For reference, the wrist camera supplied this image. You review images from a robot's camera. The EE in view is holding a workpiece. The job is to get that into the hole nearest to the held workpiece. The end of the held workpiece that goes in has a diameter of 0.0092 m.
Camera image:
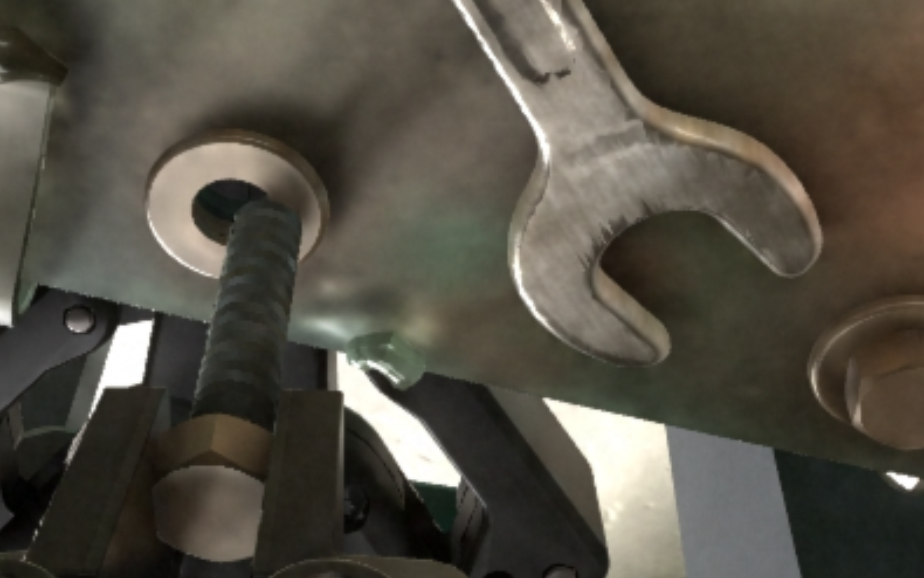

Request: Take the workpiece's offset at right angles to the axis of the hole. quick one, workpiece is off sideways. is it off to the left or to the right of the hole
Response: to the right
